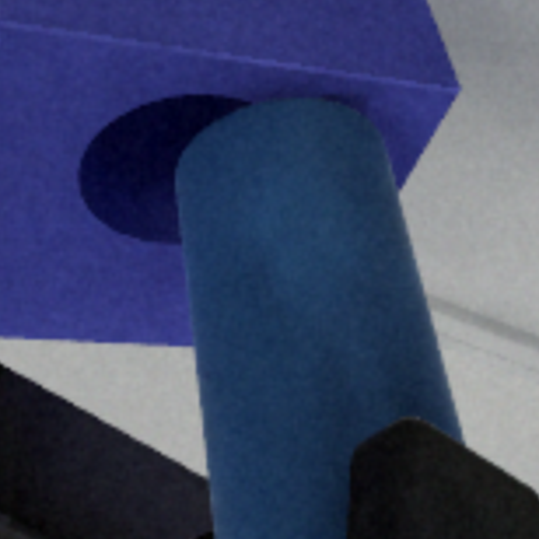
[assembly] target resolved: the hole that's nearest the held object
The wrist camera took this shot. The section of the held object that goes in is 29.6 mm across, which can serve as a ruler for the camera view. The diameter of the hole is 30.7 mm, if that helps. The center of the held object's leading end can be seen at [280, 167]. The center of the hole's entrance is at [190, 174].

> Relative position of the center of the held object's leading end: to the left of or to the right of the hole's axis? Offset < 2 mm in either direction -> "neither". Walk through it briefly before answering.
Leading end at [280, 167], hole at [190, 174]
Gap along the axis ≈ 1.6 mm
Pushed straight in, it lands at [279, 158]
Its miss has a component of 90.0 px to the right
Scale that way ≈ 7.2 px/mm
Offset = 90.0 / 7.2 = 12.5 mm
Answer: Right
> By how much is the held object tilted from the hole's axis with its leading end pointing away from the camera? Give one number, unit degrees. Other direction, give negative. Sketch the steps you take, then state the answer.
Leading end at [280, 167]
30 mm back along its center line: [318, 358]
If it were straight, that would be at [320, 350]
The difference has a component of 8.2 px further from the camera
At about 4.4 px/mm, that's 8.2 / 4.4 = 1.9 mm
Its rear end leans asin(1.9 / 30) = 4° that way, so its leading end points nearer to the camera
Answer: -4
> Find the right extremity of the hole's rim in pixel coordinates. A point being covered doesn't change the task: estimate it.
[299, 155]
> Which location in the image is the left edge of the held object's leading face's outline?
[175, 184]
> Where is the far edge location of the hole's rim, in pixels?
[205, 241]
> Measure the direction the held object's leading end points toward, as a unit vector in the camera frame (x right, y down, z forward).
[-0.16, -0.77, 0.62]
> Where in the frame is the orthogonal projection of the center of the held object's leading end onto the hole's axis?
[191, 183]
